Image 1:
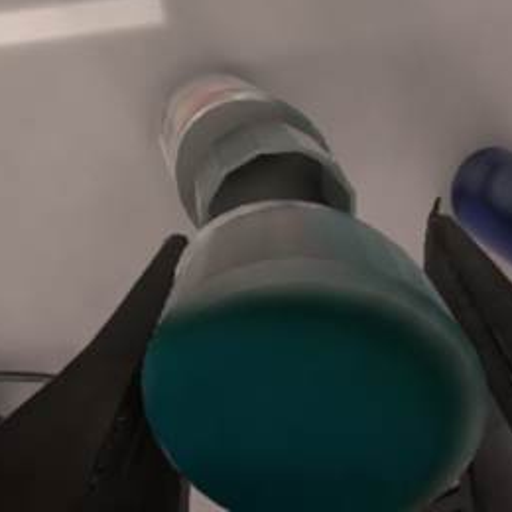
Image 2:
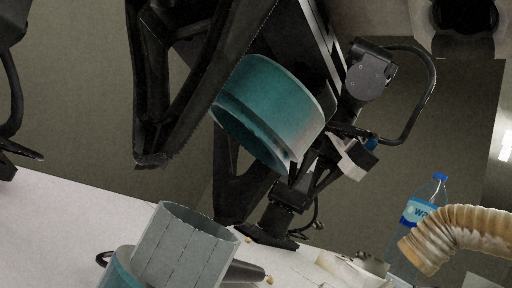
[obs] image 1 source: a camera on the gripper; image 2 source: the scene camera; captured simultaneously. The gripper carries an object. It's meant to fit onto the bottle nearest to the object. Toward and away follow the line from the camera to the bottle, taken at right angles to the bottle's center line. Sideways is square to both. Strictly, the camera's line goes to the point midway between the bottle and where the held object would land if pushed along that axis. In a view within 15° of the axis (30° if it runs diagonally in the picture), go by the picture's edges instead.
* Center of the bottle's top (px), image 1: (281, 219)
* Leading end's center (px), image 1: (305, 335)
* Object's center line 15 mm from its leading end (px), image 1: (302, 394)
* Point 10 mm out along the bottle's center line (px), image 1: (292, 240)
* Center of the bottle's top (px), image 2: (200, 221)
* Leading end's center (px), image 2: (242, 136)
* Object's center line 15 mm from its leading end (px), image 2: (269, 108)
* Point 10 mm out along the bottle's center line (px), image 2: (214, 194)
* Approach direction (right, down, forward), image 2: [-0.46, 0.89, -0.09]
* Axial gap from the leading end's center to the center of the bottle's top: 32.9 mm
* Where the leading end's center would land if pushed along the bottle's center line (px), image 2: (200, 218)
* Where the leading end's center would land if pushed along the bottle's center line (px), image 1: (263, 241)

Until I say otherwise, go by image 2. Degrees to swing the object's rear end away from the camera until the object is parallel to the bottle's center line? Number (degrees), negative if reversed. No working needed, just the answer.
-6.0

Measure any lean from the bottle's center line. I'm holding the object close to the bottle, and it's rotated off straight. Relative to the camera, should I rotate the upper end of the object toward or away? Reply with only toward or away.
toward

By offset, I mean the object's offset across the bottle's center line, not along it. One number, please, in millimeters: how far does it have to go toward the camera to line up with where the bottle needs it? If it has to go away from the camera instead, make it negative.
+5.7 mm

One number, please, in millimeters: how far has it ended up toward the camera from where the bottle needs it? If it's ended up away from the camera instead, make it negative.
-5.7 mm

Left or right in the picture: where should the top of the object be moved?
Left

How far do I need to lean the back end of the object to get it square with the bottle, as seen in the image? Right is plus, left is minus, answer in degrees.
-15.3°

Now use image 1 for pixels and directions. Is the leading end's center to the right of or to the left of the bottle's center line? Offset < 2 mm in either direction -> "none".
Left

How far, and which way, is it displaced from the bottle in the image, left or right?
4.9 mm left
